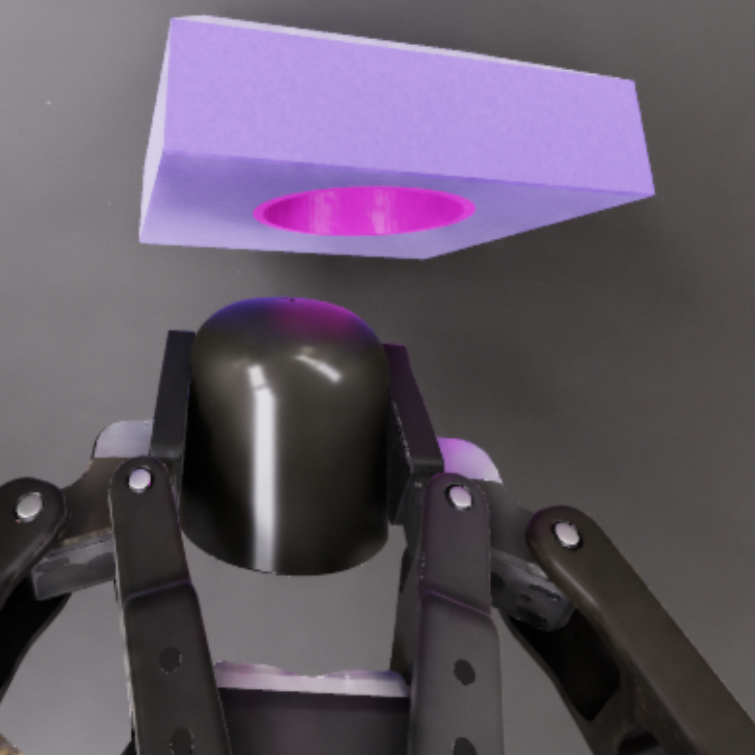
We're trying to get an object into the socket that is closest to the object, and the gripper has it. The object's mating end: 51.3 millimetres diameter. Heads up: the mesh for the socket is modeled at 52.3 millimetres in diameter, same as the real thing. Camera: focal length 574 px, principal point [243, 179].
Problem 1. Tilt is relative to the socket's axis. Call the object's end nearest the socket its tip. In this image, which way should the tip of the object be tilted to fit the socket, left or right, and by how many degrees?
Left, 3 degrees
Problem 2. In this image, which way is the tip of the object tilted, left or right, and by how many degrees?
Right, 3 degrees
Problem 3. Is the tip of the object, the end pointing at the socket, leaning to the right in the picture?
Yes
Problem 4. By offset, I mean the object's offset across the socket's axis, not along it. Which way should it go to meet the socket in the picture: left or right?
Right
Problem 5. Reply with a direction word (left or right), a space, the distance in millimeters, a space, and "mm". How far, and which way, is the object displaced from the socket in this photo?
left 19 mm
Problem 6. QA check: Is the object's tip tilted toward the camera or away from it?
The tip is tilted 11° toward the camera.
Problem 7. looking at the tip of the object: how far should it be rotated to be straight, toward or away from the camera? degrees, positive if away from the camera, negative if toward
+11°
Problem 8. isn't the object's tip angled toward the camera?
yes
